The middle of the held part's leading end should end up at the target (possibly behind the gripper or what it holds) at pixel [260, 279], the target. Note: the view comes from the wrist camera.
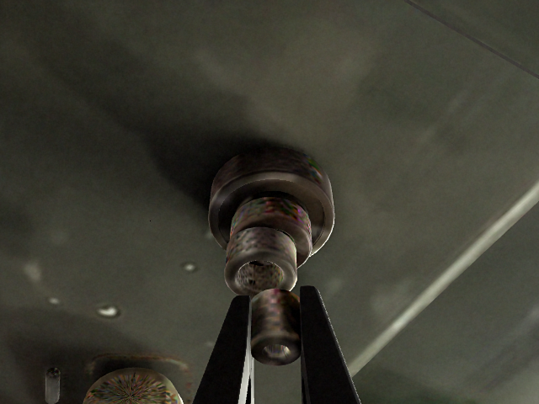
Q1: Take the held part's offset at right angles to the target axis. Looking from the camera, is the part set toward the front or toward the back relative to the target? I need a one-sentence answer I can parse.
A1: It is set toward the back.
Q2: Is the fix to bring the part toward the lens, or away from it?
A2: Toward the lens, 2.3 mm.
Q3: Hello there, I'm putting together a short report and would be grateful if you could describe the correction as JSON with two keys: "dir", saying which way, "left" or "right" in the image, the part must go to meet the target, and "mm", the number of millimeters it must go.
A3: {"dir": "left", "mm": 3.4}
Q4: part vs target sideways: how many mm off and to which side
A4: 3.4 mm, right
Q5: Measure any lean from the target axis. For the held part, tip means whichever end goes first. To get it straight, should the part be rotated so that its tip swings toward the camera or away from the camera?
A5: Away from the camera
